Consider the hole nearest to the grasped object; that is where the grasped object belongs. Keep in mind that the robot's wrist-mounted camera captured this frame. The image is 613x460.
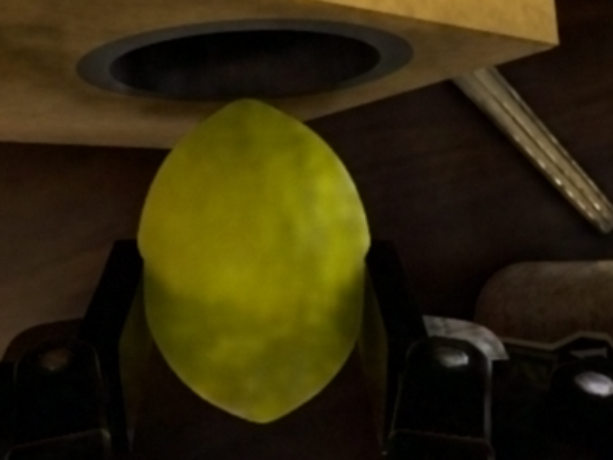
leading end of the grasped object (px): (245, 98)
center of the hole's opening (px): (244, 68)
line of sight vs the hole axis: 76°
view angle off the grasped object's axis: 86°
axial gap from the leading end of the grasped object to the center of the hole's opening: 2.3 mm
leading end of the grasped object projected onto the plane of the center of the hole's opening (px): (245, 87)
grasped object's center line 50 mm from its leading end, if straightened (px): (257, 354)
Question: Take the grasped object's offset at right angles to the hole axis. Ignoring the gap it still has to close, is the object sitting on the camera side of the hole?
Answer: No
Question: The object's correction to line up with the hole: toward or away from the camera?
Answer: Toward
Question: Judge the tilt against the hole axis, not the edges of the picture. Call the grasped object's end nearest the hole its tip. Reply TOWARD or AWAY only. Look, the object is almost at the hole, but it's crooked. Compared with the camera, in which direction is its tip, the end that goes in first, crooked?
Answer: TOWARD
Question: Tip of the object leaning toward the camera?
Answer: Yes
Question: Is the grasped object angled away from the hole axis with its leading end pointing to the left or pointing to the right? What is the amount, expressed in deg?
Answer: 0°
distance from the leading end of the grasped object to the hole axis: 15.0 mm
